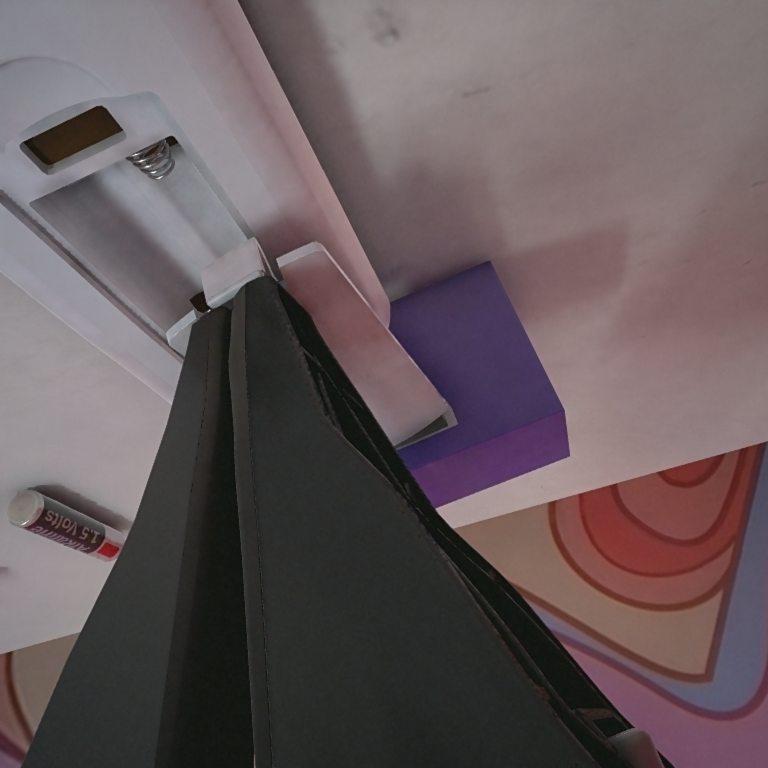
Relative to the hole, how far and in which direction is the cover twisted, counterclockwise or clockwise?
It's twisted 4.5° counterclockwise.
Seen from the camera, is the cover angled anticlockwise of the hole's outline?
Yes
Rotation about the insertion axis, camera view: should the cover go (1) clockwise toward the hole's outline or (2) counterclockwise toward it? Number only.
1
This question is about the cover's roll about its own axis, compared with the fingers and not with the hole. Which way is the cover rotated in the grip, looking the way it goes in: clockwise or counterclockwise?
counterclockwise
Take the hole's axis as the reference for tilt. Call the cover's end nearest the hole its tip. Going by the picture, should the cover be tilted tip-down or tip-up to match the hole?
tip-down
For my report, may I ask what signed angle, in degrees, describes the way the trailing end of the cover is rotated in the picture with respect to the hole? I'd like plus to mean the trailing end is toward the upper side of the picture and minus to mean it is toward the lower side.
-2.2°
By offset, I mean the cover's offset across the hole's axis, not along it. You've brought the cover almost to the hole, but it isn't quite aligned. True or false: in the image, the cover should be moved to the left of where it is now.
True
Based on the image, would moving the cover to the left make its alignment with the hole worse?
No
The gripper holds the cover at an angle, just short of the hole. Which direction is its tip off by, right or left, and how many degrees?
Right, 5.5 degrees
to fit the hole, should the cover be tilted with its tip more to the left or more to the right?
left
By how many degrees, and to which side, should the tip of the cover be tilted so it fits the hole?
5.5° to the left
